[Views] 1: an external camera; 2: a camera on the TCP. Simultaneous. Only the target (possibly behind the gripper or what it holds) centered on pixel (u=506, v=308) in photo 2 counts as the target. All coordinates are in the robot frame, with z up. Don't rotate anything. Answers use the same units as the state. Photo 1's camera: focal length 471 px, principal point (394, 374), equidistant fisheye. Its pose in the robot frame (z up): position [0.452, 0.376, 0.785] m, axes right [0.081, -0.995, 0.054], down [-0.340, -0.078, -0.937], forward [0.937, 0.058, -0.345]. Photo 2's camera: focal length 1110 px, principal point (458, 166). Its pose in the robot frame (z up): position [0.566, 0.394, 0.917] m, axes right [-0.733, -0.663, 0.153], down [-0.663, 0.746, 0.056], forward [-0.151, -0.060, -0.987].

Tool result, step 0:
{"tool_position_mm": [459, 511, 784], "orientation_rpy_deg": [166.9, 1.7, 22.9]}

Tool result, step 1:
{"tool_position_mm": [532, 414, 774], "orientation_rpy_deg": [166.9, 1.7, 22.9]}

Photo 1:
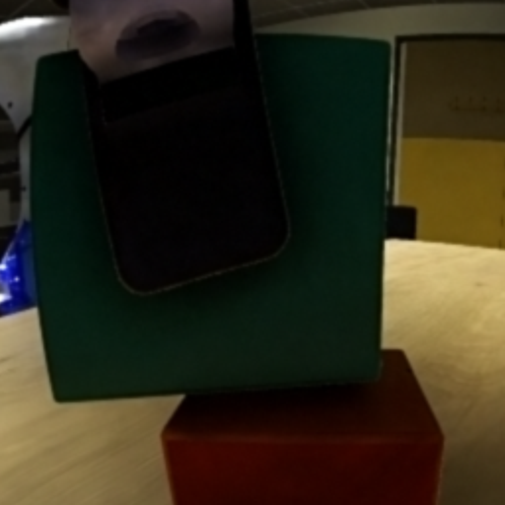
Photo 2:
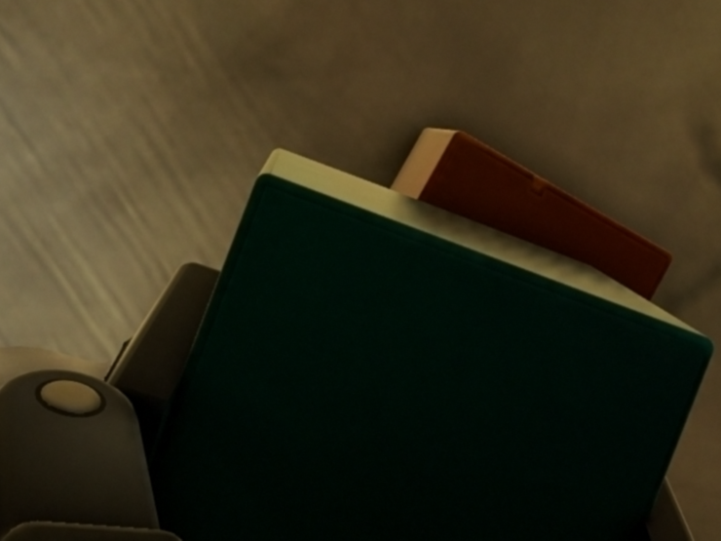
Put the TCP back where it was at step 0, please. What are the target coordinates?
[459, 511, 784]
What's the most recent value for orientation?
[166.9, 1.7, 22.9]
